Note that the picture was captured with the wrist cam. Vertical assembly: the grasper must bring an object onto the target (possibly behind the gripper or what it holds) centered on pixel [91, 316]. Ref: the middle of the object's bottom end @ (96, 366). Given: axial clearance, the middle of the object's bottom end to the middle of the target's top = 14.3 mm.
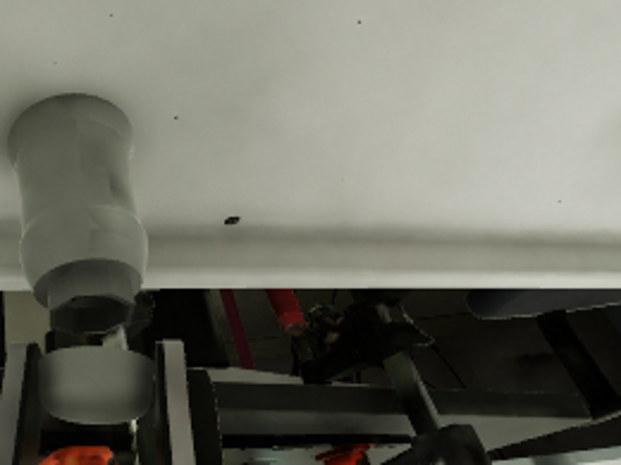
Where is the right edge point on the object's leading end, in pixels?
(155, 367)

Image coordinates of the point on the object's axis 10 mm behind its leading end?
(95, 404)

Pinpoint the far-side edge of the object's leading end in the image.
(99, 383)

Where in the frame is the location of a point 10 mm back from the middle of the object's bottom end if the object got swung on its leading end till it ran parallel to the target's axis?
(101, 403)

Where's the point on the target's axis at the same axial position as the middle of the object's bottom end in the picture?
(97, 364)

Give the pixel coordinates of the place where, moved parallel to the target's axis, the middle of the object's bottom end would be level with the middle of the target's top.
(90, 319)

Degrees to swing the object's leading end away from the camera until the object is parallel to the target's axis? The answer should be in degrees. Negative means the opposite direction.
3

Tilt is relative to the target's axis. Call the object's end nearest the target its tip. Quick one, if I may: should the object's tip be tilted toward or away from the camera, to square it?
Away

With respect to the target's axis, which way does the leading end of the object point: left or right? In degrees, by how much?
Right, 8 degrees

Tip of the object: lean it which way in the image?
Left
